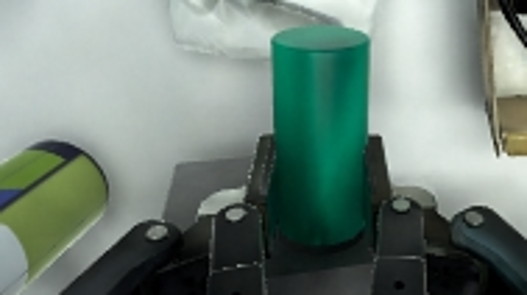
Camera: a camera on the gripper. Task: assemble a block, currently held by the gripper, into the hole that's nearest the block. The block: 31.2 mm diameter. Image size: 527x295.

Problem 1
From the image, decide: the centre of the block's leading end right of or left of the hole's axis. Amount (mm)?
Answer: right, 0.1 mm

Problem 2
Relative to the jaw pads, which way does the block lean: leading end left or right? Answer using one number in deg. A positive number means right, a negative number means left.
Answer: -1

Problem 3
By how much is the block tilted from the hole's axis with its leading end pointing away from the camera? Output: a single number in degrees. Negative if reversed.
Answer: 0
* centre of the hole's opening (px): (321, 225)
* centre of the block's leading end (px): (321, 219)
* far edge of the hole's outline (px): (321, 200)
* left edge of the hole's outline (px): (275, 227)
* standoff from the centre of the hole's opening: 2.4 mm
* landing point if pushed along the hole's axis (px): (322, 225)
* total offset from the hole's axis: 0.2 mm
